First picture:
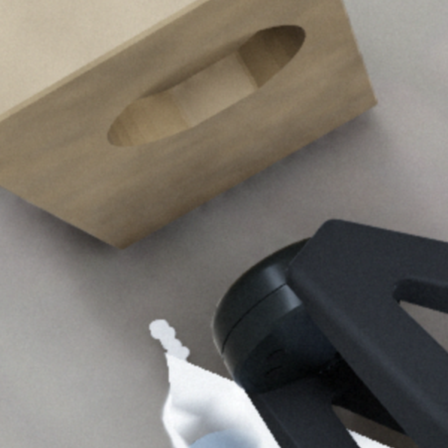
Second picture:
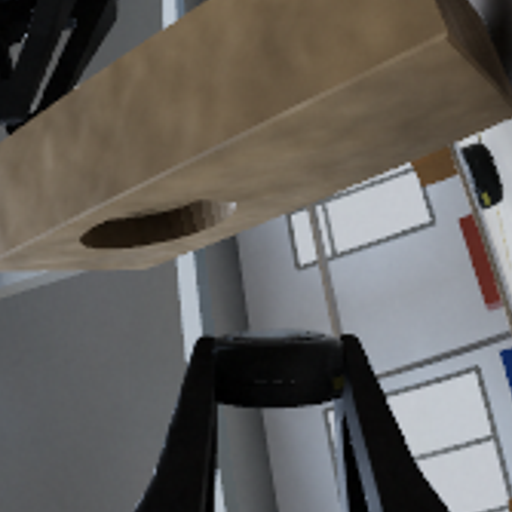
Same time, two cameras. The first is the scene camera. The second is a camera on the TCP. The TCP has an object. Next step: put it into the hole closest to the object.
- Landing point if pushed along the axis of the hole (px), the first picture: (198, 126)
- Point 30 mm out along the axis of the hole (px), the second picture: (191, 361)
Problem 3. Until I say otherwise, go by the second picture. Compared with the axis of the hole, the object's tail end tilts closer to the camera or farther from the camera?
Farther
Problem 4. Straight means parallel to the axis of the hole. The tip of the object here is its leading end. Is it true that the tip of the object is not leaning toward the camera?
No
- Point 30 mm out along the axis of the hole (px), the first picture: (302, 256)
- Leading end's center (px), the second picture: (273, 332)
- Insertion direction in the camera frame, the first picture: [-0.46, -0.84, 0.28]
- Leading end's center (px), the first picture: (282, 276)
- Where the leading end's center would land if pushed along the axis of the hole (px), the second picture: (238, 199)
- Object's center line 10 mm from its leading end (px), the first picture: (312, 326)
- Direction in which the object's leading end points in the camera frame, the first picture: [-0.42, -0.73, 0.53]
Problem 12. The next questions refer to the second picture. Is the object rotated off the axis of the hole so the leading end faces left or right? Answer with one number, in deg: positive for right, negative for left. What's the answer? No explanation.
14
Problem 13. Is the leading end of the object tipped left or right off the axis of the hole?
Right
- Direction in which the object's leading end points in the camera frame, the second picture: [-0.02, -0.97, 0.22]
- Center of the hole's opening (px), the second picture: (158, 226)
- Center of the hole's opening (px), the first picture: (207, 88)
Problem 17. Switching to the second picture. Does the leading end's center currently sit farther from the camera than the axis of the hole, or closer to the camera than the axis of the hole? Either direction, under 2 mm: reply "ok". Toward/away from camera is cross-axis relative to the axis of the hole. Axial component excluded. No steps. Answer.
Closer
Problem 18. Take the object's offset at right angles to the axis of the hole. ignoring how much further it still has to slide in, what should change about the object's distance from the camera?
make it farther
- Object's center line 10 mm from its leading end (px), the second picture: (274, 380)
